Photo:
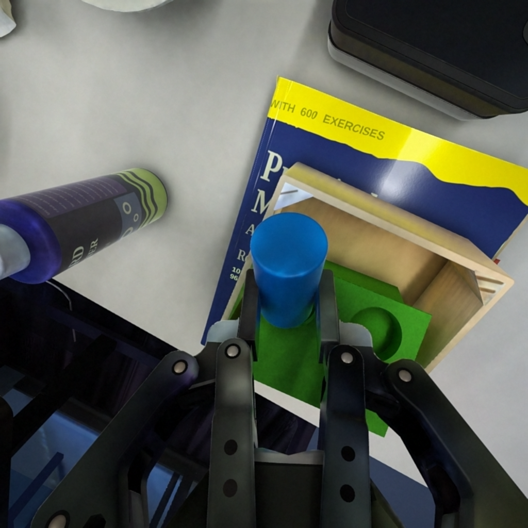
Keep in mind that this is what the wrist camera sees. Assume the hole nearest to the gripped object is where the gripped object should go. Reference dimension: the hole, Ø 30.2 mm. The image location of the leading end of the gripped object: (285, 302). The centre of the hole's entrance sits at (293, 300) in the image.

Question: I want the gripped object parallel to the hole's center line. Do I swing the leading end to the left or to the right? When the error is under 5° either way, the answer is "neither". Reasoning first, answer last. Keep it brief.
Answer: Leading end at (285, 302)
50 mm back along its center line: (287, 254)
If it were straight, that would be at (285, 311)
The difference has a component of 2.9 px to the right
At about 2.58 px/mm, that's 2.9 / 2.58 = 1.1 mm
Its rear end leans asin(1.1 / 50) = 1° that way, so its leading end points to the left
So: neither
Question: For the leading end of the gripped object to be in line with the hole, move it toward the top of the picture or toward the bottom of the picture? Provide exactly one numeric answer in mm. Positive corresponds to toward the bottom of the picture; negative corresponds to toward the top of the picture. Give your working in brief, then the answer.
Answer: Leading end at (285, 302), hole at (293, 300)
Gap along the axis ≈ 6.8 mm
Pushed straight in, it lands at (285, 301)
Its miss has a component of 0.8 px toward the bottom of the picture
Scale that way ≈ 1.78 px/mm
Offset = 0.8 / 1.78 = 0.4 mm
So: -0.4
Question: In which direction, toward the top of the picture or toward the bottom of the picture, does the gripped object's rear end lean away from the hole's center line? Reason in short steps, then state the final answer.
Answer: Leading end at (285, 302)
50 mm back along its center line: (287, 254)
If it were straight, that would be at (285, 311)
The difference has a component of 57.0 px toward the top of the picture
At about 2.57 px/mm, that's 57.0 / 2.57 = 22.2 mm
Its rear end leans asin(22.2 / 50) = 26° that way, so its leading end points toward the bottom of the picture
So: Up
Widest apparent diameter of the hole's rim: 54 px
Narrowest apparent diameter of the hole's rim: 53 px
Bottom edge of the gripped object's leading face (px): (286, 329)
